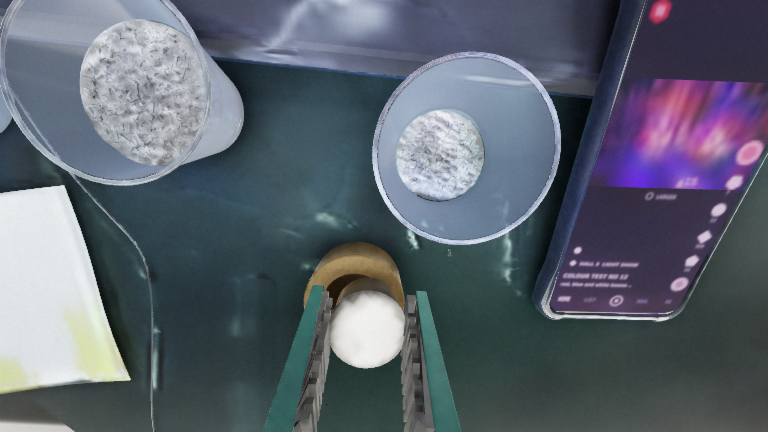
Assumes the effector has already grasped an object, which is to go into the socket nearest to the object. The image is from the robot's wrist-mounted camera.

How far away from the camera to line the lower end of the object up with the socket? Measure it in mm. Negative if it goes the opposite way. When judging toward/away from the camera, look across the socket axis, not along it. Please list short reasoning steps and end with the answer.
Leading end at [367, 307], socket at [354, 304]
Gap along the axis ≈ 3.2 mm
Pushed straight in, it lands at [367, 303]
Its miss has a component of 1.5 px nearer to the camera
Scale that way ≈ 2.03 px/mm
Offset = 1.5 / 2.03 = 0.7 mm
=> 0.7
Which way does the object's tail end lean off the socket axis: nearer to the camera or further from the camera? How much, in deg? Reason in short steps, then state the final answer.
If it were straight, the object would be seen about 27° from end-on
It's seen about 23° from end-on
Its tail end leans 27 - 23 = 4° nearer to the camera, so its leading end points further from the camera
=> nearer, 4 degrees
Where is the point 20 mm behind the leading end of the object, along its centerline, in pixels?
[367, 328]
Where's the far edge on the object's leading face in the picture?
[364, 336]
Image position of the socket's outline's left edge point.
[321, 301]
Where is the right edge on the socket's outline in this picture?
[386, 306]
